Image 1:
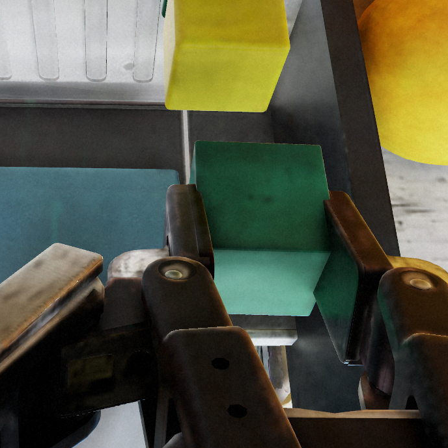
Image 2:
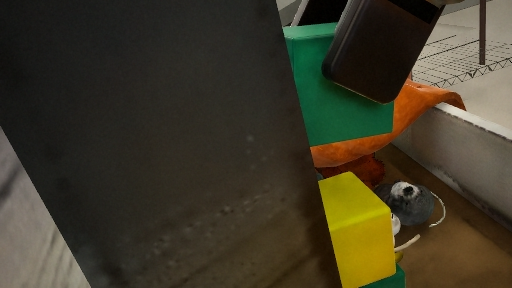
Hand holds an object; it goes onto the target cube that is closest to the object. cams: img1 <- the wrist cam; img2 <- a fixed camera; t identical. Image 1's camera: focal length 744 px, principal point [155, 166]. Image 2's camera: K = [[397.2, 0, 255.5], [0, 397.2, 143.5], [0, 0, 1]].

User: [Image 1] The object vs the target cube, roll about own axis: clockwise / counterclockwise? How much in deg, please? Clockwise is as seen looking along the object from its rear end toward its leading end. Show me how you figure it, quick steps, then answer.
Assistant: Across its leading end, its midline runs from [189, 177] to [307, 182]
Matched to the target cube, that would run from [189, 176] to [307, 183]
So it's rolled about 2° counterclockwise
Answer: Counterclockwise, 2 degrees
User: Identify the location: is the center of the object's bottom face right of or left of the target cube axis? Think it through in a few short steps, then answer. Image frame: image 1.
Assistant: Leading end at [248, 179], target cube at [224, 83]
Gap along the axis ≈ 29.5 mm
Pushed straight on, it lands at [239, 81]
Its miss has a component of 15.3 px right
Scale that way ≈ 3.8 px/mm
Offset = 15.3 / 3.8 = 4.0 mm
Answer: Right
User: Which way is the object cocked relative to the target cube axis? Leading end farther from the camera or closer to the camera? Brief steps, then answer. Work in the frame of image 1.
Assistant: If it were straight, the object would be seen about 62° from end-on
It's seen about 53° from end-on
Its rear end leans 62 - 53 = 9° closer to the camera, so its leading end points farther from the camera
Answer: Farther
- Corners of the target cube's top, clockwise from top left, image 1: [175, 46], [291, 50], [266, 114], [164, 112]
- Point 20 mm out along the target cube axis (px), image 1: [229, 148]
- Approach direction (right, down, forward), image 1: [-0.02, -0.87, 0.48]
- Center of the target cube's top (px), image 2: [330, 198]
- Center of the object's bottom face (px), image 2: [324, 126]
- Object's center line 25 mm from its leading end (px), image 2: [323, 43]
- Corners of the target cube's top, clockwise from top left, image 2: [278, 192], [350, 168], [391, 206], [306, 236]
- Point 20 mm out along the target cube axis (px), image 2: [321, 148]
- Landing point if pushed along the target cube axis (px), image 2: [337, 203]
